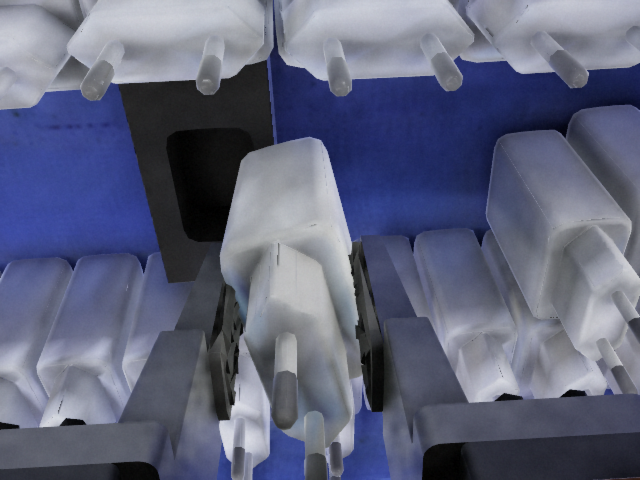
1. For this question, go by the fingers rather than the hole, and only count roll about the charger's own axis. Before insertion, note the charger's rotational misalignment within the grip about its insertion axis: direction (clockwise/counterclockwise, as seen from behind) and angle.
Counterclockwise, 12°
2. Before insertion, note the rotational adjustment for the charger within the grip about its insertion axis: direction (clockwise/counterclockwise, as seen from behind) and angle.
Clockwise, 12°
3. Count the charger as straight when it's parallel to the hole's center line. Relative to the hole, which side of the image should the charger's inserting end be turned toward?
Left
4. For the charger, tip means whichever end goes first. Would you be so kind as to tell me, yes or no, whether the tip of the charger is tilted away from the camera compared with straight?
Yes
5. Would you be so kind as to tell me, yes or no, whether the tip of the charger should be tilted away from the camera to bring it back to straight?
No
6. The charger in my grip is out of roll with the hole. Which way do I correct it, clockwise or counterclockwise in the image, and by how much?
Clockwise, by 12°.
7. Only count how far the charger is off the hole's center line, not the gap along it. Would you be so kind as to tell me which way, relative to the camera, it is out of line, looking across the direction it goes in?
Toward the camera
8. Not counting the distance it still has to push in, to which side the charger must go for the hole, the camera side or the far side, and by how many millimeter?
To the far side, 3 mm.
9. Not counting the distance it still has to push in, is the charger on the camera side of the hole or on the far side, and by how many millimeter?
On the camera side, 3 mm.
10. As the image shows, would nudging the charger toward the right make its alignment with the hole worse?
Yes
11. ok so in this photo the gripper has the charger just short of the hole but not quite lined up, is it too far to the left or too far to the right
too far to the right
